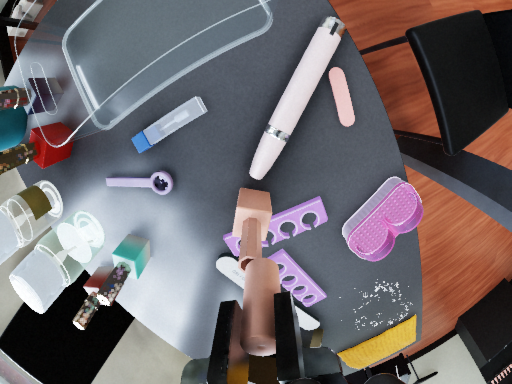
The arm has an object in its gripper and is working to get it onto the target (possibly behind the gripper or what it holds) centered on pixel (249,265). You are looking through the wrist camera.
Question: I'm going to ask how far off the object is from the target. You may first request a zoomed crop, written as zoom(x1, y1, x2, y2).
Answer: zoom(200, 230, 310, 340)
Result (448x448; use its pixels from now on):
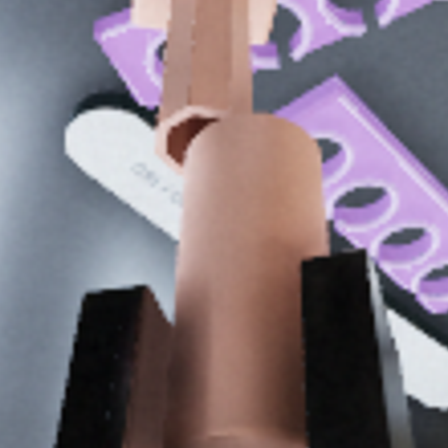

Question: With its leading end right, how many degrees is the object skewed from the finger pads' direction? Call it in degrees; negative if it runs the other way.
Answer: 0

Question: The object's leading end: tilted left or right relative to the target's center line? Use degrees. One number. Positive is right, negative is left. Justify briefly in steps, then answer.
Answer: Leading end at x=253, y=165
30 mm back along its center line: x=252, y=343
If it were straight, that would be at x=258, y=347
The difference has a component of 6.2 px left
At about 9.42 px/mm, that's 6.2 / 9.42 = 0.7 mm
Its back end leans asin(0.7 / 30) = 1° that way, so its leading end points right
Answer: +1
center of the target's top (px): x=203, y=144
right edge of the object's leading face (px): x=322, y=165
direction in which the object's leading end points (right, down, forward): [0.02, -0.36, 0.93]
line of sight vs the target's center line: 41 degrees

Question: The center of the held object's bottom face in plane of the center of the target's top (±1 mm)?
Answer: no
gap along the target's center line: 4.2 mm
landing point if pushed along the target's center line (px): x=253, y=145
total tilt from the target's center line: 2 degrees
